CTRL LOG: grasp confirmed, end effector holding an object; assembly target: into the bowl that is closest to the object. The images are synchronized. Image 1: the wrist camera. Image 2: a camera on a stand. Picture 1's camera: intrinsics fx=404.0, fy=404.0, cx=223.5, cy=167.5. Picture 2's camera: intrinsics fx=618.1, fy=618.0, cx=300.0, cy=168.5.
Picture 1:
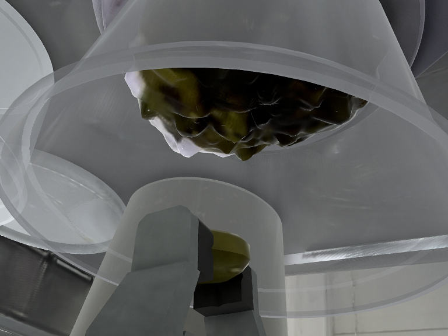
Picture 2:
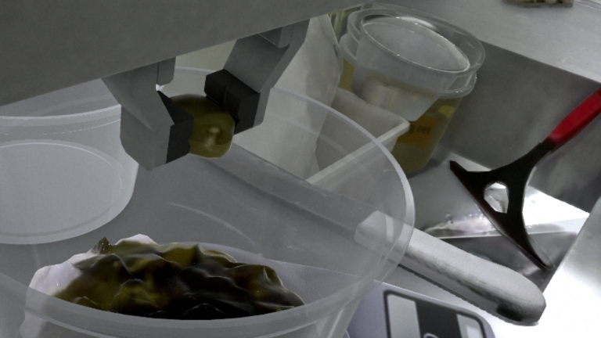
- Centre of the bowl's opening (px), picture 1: [228, 243]
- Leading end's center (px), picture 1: [205, 244]
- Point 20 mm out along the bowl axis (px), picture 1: [220, 301]
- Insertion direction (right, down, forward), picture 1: [0.13, -0.79, 0.59]
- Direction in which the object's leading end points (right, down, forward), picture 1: [0.00, -0.81, 0.59]
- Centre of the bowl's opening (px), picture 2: [188, 157]
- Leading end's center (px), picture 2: [194, 137]
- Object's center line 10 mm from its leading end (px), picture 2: [198, 113]
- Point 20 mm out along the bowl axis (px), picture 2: [193, 104]
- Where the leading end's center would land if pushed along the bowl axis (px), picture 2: [194, 145]
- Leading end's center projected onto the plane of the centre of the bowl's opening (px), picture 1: [206, 235]

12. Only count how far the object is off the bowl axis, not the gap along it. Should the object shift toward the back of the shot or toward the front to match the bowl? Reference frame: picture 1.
Toward the back

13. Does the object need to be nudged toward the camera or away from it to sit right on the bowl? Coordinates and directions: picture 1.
Away from it

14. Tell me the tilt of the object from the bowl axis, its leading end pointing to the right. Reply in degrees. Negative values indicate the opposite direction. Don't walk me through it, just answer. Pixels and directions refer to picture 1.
-8

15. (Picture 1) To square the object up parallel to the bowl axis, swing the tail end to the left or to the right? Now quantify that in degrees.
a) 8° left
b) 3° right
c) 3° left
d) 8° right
a
